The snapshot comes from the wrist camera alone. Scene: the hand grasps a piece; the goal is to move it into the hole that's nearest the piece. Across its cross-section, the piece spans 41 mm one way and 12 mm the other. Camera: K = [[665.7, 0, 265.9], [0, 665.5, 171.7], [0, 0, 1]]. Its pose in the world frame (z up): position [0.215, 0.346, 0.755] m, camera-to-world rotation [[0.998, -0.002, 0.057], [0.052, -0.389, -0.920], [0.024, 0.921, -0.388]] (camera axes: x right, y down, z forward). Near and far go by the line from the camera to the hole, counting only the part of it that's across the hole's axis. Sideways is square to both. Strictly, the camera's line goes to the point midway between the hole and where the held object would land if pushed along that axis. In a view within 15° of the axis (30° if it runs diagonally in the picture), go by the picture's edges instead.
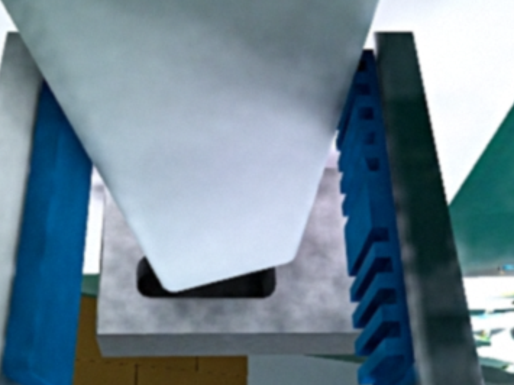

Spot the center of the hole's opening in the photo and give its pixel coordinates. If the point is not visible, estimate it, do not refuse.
[207, 276]

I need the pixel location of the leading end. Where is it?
[227, 257]

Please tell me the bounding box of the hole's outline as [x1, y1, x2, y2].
[135, 254, 276, 298]

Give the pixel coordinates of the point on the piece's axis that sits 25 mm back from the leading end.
[225, 234]

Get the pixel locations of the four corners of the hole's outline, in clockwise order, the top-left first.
[137, 254], [274, 256], [276, 298], [135, 297]

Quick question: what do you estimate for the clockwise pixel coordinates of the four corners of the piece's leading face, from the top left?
[154, 255], [289, 221], [300, 259], [163, 295]

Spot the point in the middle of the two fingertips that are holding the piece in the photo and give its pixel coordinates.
[215, 80]

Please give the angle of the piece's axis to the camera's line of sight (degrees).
14

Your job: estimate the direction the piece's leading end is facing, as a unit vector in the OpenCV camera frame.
[-0.04, 0.35, 0.93]

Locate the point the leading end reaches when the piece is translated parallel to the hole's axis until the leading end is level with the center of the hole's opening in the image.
[224, 265]

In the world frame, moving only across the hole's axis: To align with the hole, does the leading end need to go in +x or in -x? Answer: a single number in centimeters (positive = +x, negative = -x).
-0.50

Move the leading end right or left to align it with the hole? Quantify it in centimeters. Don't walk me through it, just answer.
0.33 cm left

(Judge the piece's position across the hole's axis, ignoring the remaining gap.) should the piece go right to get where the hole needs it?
no

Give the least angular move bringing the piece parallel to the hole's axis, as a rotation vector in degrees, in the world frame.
[-2, 0, -8]

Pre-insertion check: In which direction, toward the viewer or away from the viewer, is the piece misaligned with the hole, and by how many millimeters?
Away from the viewer, 5.2 mm

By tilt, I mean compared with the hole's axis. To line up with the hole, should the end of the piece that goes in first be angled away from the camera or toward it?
toward

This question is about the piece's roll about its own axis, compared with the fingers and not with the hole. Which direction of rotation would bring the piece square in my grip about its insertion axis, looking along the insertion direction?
Clockwise

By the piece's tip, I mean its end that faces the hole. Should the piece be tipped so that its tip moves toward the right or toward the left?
Its tip should move toward the left.

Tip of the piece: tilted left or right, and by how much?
Right by 7°

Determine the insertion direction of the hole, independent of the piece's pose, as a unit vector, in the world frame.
[-0.13, -0.99, 0.00]

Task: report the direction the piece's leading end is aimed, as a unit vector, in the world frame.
[0.02, -1.00, -0.04]

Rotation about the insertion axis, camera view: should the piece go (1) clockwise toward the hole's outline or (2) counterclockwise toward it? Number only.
1
